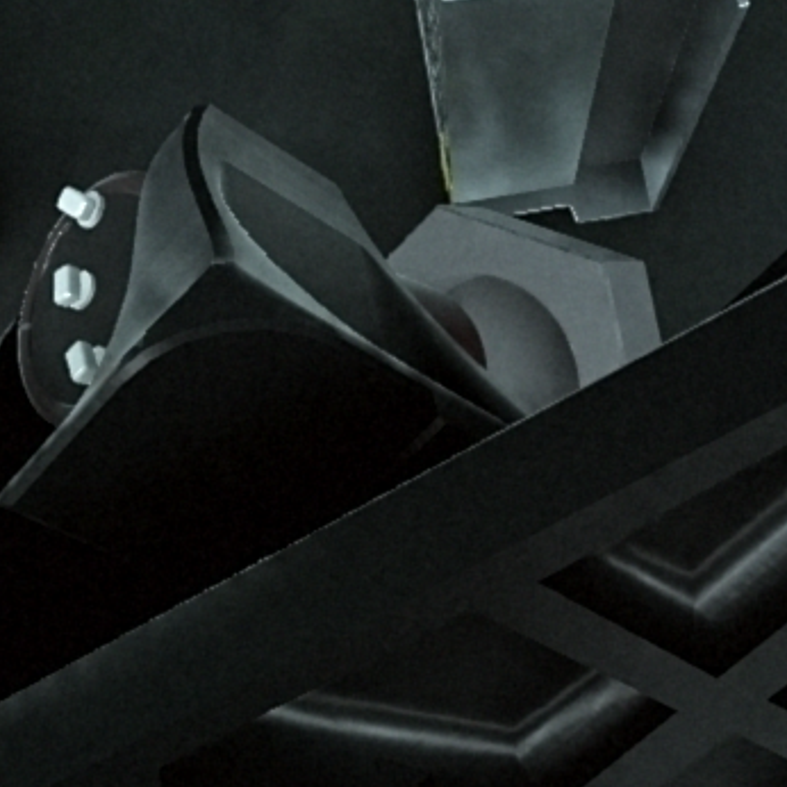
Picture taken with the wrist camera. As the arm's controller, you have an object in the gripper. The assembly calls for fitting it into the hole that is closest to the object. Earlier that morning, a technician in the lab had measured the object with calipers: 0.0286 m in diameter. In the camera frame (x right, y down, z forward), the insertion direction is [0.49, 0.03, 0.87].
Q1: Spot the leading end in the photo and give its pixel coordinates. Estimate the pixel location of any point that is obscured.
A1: (404, 396)
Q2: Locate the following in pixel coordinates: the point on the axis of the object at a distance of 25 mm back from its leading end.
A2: (264, 351)
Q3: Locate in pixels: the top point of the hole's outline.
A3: (451, 275)
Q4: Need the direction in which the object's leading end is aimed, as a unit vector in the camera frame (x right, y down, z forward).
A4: [0.67, 0.30, 0.68]
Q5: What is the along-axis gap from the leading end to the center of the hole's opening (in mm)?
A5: 27
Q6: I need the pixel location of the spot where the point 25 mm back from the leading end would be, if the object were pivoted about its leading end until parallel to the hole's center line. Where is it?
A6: (301, 413)
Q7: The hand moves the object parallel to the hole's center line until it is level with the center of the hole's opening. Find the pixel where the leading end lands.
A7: (492, 381)
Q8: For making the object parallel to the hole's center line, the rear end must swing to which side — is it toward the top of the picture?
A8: no
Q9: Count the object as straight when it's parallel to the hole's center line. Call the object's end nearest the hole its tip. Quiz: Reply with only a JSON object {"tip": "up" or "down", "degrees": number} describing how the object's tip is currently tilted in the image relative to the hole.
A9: {"tip": "down", "degrees": 18}
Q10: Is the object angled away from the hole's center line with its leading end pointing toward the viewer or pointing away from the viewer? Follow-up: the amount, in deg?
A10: 12 degrees toward
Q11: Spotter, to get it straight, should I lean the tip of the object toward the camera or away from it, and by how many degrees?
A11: Away from the camera, 12°
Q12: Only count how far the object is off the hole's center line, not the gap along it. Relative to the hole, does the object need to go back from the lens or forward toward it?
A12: Back from the lens, 3 mm.
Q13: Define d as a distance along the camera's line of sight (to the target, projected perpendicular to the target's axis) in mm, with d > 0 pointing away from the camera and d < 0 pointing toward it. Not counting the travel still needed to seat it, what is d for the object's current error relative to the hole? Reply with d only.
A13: -3
